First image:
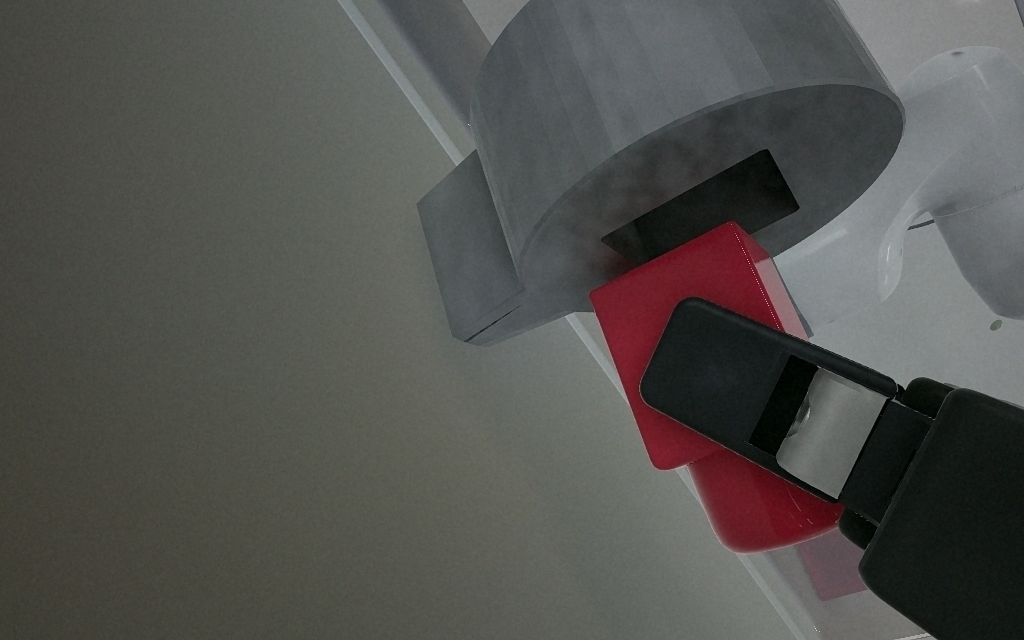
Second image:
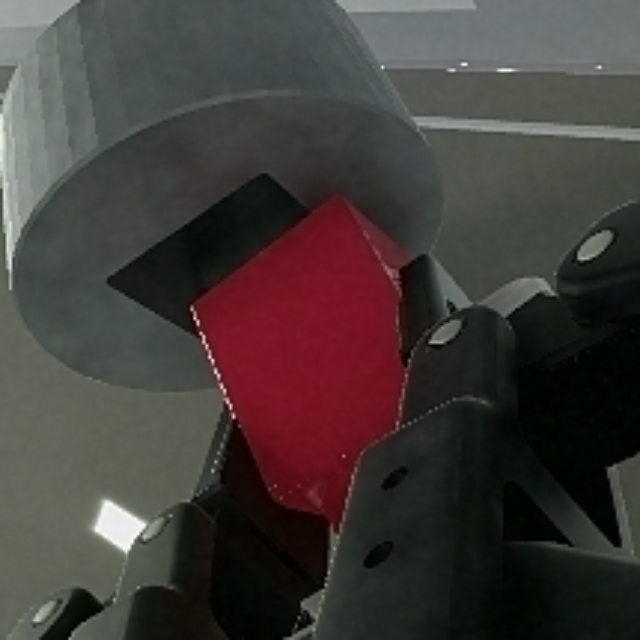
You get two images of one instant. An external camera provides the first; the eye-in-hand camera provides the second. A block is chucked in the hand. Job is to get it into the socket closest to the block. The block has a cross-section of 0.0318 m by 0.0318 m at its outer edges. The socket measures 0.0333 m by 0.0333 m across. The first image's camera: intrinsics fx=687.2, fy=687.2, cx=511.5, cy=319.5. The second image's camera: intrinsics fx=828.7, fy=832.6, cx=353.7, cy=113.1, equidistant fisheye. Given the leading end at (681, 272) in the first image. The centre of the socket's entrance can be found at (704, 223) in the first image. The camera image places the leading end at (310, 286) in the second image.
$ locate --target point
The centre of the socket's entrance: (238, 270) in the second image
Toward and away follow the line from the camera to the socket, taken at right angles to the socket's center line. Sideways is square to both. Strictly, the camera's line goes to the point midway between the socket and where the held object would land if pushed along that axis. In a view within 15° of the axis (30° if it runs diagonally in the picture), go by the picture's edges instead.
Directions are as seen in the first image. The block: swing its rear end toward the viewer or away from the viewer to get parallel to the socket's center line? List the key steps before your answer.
If it were straight, the block would be seen about 69° from end-on
It's seen about 73° from end-on
Its rear end leans 73 - 69 = 4° away from the viewer, so its leading end points toward the viewer
=> toward
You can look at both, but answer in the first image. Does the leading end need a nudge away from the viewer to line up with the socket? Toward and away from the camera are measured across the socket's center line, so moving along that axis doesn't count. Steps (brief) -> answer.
The first image: leading end at (681, 272), socket at (704, 223)
The second image: leading end at (310, 286), socket at (238, 270)
Let g be the gap along the axis, d the offset away from the first image's camera, and s the offset to the right in the first image
s ≈ -8.1 mm
In the first image it looks 7.3 mm out along the axis: 0.92 g + 0.4 d + 0.01 s = 7.3
In the second image it looks 11.1 mm across the axis (right is positive): 0.97 d - 0.25 s = 11.1
Solving: g = 4.0 mm, d = 9.4 mm
=> no
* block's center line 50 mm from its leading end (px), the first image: (779, 503)
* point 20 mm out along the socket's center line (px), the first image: (744, 312)
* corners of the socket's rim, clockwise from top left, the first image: (598, 239), (767, 146), (800, 209), (658, 280)
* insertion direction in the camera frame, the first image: [-0.28, -0.89, 0.37]
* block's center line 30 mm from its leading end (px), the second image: (383, 427)
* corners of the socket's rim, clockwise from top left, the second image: (102, 281), (264, 170), (362, 258), (218, 349)
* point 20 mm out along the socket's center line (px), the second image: (271, 367)
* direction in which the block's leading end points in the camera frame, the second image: [-0.40, -0.61, 0.68]
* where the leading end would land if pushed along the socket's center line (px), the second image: (303, 268)
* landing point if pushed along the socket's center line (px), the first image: (674, 255)
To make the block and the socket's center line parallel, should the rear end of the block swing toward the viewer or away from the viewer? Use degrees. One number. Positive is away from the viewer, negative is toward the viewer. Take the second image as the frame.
1
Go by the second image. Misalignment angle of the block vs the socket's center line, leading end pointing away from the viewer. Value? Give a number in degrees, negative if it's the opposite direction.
1
